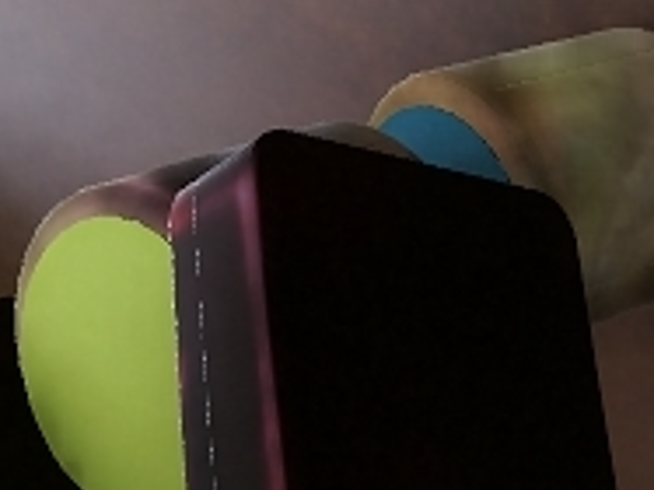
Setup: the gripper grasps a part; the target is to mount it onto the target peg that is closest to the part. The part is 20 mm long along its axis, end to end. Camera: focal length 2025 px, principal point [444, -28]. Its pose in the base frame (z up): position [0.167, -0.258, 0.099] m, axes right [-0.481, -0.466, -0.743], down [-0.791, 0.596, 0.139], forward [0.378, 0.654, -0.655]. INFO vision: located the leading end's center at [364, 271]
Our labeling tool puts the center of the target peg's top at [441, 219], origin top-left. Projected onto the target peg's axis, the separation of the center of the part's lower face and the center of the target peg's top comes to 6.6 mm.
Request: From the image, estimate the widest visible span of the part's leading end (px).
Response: 313 px

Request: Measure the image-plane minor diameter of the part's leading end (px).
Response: 225 px

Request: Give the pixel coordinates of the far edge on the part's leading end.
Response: [261, 303]

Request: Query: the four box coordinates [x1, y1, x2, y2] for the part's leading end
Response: [251, 118, 489, 424]

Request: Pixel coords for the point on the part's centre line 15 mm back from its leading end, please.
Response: [182, 340]

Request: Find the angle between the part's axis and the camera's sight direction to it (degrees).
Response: 44°

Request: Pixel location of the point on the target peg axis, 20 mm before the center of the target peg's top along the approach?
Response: [170, 299]

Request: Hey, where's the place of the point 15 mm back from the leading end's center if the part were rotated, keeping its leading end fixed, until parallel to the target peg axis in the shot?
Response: [152, 337]

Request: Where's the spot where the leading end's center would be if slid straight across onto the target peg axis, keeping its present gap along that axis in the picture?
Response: [359, 243]

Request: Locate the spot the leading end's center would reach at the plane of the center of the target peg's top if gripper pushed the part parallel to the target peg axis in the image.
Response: [447, 246]

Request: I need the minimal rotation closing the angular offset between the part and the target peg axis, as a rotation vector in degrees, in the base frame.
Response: [-8, 6, 0]

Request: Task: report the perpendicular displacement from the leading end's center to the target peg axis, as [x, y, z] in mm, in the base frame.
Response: [1.5, -0.8, 0.0]

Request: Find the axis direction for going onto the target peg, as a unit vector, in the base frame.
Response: [0.00, 0.00, -1.00]

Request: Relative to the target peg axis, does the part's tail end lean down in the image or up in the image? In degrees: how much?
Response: Down, 2°

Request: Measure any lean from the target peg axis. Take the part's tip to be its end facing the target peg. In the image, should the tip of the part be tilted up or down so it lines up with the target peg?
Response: down

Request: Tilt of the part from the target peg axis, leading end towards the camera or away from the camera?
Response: Away
